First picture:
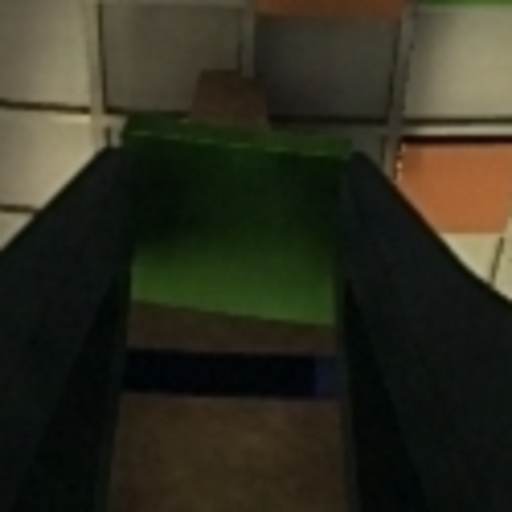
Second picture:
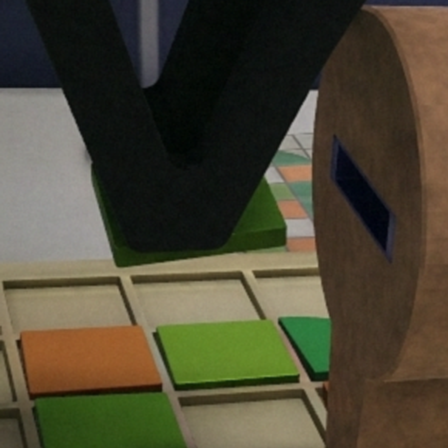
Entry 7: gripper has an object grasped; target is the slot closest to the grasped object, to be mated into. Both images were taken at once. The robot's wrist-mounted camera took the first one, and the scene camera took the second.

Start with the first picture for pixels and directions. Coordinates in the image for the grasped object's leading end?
(233, 304)
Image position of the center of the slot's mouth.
(210, 374)
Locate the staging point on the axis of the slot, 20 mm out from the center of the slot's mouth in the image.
(210, 277)
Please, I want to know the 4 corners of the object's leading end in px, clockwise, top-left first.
(136, 280), (337, 307), (335, 327), (128, 299)
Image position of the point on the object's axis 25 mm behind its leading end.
(240, 144)
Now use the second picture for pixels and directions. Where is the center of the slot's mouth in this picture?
(361, 195)
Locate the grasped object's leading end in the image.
(268, 193)
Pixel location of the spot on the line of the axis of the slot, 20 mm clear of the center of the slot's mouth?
(238, 199)
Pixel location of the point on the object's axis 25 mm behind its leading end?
(110, 211)
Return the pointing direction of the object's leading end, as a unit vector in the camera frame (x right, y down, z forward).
[0.94, -0.13, 0.31]
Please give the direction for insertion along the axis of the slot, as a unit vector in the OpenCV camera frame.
[0.93, -0.05, 0.37]
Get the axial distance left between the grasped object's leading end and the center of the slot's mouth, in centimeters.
1.45 cm
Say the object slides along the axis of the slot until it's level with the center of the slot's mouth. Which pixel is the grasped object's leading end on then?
(355, 191)
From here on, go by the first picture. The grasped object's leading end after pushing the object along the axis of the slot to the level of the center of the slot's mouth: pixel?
(231, 372)
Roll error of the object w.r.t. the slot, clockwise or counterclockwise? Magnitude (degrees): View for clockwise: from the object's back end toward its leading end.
clockwise, 7.5 deg
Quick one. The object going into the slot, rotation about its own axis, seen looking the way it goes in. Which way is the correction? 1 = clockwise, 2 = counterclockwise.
2
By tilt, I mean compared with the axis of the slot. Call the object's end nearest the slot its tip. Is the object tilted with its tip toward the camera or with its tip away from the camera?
It's tilted 5.5° with its tip toward the camera.
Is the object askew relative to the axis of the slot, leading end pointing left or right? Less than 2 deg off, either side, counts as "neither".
neither
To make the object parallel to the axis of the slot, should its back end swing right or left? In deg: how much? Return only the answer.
left, 1.0 deg
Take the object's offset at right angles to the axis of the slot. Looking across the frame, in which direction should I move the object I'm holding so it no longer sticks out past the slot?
To the left.
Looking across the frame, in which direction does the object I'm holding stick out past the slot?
To the right.
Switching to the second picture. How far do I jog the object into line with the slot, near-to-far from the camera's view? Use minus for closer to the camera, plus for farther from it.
-2.8 mm
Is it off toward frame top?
Yes
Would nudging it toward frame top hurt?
Yes
